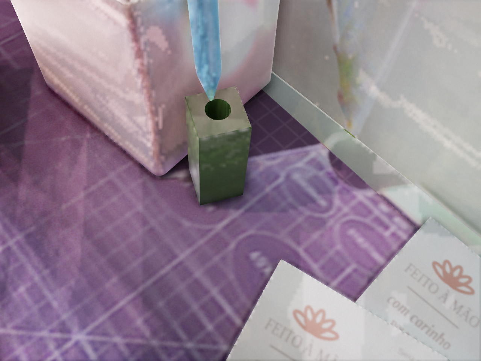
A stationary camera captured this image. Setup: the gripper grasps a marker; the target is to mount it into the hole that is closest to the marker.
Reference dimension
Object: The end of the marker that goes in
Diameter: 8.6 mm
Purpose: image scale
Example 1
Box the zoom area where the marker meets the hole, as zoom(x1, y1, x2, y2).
zoom(170, 50, 280, 160)
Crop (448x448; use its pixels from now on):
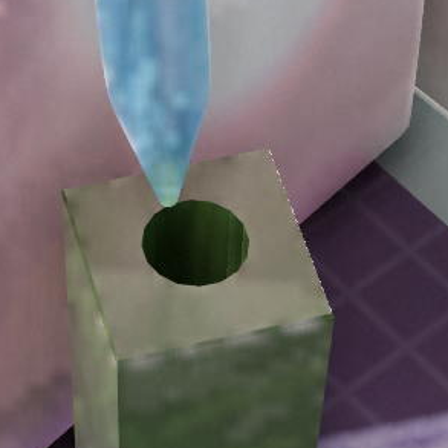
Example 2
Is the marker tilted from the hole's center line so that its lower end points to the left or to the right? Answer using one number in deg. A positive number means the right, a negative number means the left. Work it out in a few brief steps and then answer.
Lower end at (168, 199)
20 mm back along its center line: (154, 37)
If it were straight, that would be at (170, 40)
The difference has a component of 16.2 px to the left
At about 12.54 px/mm, that's 16.2 / 12.54 = 1.3 mm
Its top leans asin(1.3 / 20) = 4° that way, so its lower end points to the right
Final answer: 4
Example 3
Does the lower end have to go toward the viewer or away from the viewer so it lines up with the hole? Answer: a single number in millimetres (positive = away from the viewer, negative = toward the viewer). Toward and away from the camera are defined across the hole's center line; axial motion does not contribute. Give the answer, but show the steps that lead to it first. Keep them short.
Lower end at (168, 199), hole at (195, 242)
Gap along the axis ≈ 5.1 mm
Pushed straight in, it lands at (167, 235)
Its miss has a component of 6.3 px away from the viewer
Scale that way ≈ 8.89 px/mm
Offset = 6.3 / 8.89 = 0.7 mm
Final answer: -0.7
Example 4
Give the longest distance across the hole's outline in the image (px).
108 px
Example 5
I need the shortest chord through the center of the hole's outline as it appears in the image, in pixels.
86 px
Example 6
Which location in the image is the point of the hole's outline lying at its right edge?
(249, 244)
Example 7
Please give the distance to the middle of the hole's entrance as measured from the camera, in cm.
19.0 cm
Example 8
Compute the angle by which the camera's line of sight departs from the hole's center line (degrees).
38°
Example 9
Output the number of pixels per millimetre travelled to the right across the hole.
11.1
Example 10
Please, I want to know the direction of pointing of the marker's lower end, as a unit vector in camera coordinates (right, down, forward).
[0.01, 0.51, 0.86]
